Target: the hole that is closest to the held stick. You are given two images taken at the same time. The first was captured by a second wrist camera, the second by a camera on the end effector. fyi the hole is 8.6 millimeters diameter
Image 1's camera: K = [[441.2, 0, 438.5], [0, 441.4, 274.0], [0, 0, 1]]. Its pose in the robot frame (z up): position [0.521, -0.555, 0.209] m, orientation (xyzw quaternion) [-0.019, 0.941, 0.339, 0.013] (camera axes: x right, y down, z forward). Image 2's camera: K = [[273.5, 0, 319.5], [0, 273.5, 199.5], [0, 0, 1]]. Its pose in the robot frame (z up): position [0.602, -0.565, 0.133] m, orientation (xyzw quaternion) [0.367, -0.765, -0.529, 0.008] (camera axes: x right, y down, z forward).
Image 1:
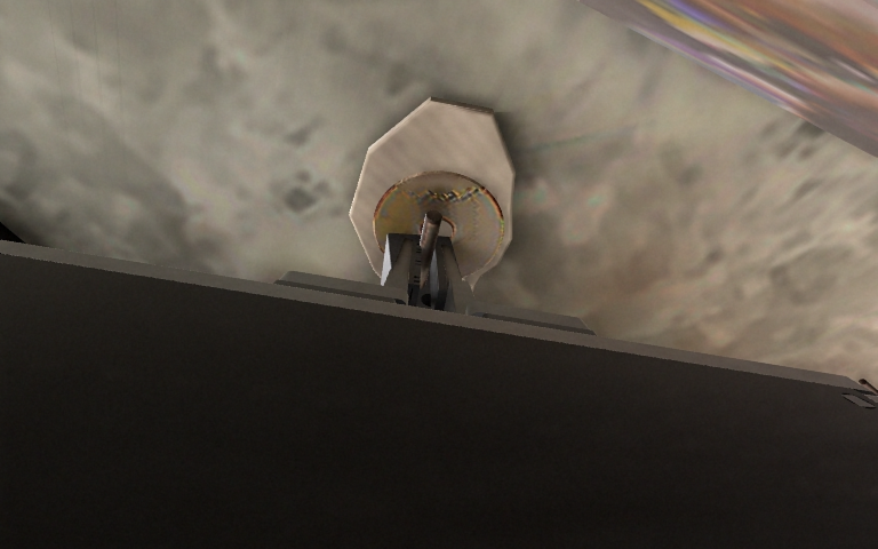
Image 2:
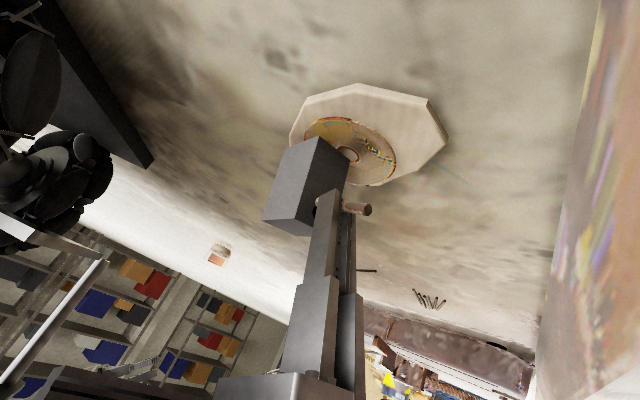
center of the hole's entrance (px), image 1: x=430, y=300
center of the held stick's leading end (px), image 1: x=418, y=283
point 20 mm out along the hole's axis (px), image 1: x=438, y=266
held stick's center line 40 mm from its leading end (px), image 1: x=432, y=221
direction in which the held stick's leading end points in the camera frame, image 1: [-0.17, 0.61, 0.78]
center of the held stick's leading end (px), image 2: x=318, y=202
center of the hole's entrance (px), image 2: x=317, y=212
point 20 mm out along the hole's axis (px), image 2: x=339, y=211
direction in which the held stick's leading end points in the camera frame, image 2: [-0.58, -0.08, 0.81]
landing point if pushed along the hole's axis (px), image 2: x=312, y=202
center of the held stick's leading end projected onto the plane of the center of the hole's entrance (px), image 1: x=416, y=292
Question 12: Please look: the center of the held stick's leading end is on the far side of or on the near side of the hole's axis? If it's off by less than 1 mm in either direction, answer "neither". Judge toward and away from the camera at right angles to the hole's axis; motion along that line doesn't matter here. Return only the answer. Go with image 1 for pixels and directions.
far side
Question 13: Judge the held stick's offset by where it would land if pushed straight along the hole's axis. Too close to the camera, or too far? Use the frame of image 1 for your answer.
Too far.
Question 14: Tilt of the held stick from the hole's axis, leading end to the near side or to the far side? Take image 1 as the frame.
far side
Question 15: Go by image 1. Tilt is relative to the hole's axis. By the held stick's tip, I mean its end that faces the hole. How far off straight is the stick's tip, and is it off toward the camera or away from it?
12°, away from the camera
